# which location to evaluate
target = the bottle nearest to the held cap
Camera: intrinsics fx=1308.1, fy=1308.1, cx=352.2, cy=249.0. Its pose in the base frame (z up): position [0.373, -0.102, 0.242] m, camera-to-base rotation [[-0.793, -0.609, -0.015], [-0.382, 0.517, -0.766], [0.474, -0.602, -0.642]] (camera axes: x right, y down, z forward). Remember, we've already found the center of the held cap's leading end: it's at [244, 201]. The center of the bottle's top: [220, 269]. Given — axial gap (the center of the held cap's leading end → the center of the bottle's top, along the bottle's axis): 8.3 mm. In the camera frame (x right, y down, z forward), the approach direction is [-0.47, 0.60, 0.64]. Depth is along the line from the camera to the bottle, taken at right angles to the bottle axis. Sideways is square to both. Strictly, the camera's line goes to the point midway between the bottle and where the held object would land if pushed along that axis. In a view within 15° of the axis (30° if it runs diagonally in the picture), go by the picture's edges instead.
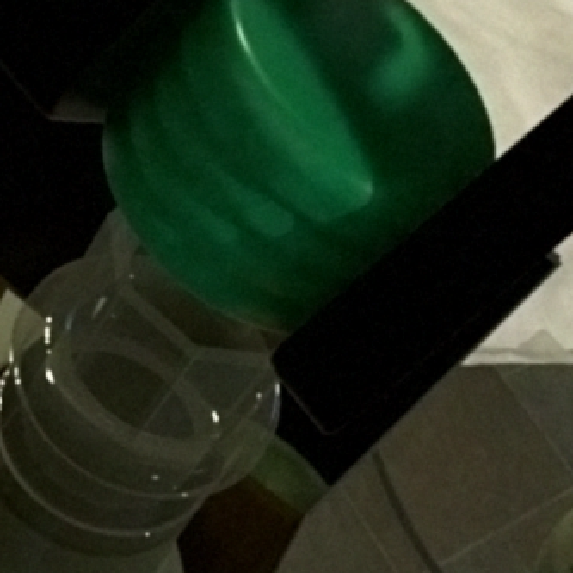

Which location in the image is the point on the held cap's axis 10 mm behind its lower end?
[315, 123]
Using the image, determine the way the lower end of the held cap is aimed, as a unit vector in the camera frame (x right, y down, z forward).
[-0.58, 0.56, 0.60]
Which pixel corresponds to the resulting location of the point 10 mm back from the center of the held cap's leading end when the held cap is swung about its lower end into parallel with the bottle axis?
[300, 117]
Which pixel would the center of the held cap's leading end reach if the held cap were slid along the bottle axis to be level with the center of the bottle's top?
[202, 263]
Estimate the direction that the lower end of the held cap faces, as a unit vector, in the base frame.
[0.11, 0.05, -0.99]
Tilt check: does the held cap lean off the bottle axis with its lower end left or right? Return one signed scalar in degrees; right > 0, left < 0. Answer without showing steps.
-7
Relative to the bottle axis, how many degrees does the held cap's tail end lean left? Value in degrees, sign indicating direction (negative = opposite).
-7
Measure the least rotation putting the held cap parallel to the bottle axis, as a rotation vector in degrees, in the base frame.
[-3, 6, 0]
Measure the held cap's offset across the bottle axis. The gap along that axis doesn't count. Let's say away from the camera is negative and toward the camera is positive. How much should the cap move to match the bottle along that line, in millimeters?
-0.6 mm
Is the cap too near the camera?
Yes
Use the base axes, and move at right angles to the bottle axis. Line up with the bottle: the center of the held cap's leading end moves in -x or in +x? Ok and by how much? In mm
1.5 mm -x
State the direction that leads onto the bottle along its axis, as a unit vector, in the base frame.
[0.00, 0.00, -1.00]
